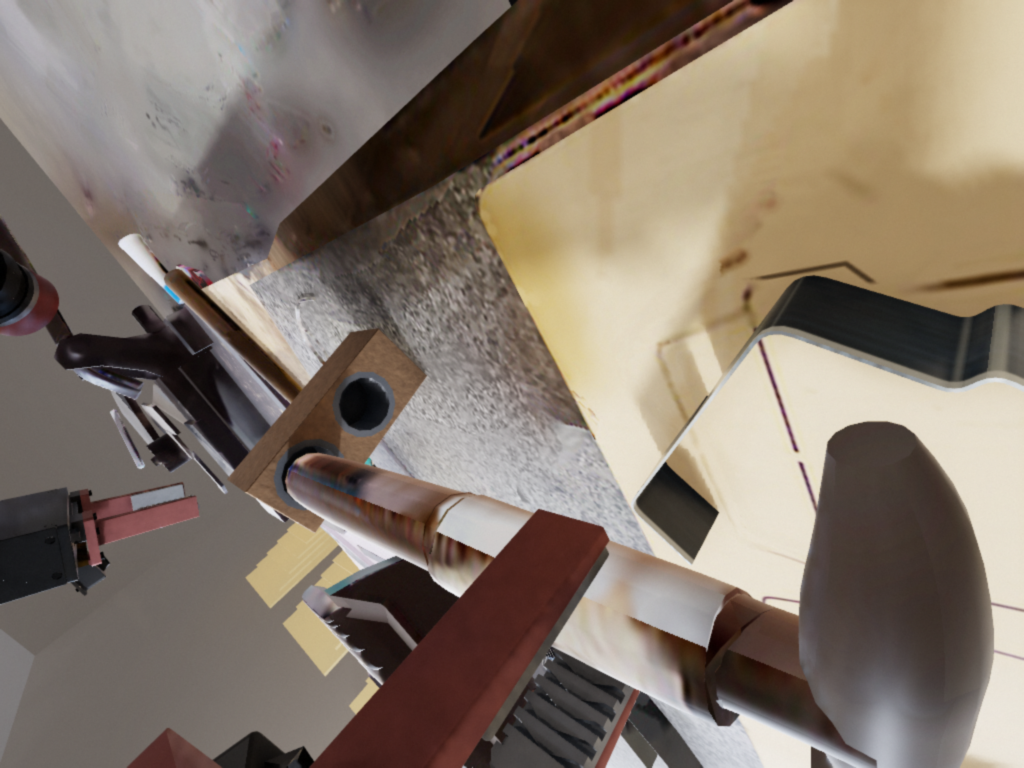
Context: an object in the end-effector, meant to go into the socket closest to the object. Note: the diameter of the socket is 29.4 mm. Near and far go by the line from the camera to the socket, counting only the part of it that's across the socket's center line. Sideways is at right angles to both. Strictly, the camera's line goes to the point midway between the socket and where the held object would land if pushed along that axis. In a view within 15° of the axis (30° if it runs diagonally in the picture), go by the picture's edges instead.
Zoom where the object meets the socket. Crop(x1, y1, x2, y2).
crop(220, 410, 390, 580)
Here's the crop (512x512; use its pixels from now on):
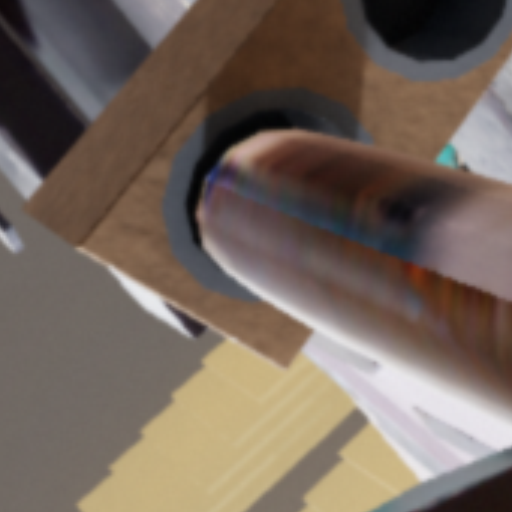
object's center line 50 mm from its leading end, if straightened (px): [403, 261]
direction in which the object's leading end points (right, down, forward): [-0.67, -0.01, 0.74]
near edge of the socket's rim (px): [198, 159]
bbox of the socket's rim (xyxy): [187, 108, 360, 280]
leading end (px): [275, 204]
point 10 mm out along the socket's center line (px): [299, 203]
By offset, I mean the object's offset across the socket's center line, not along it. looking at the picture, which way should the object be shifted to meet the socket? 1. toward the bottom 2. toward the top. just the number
2
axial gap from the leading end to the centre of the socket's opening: 0.8 mm
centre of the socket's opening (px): [277, 193]
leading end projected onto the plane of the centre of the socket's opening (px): [273, 203]
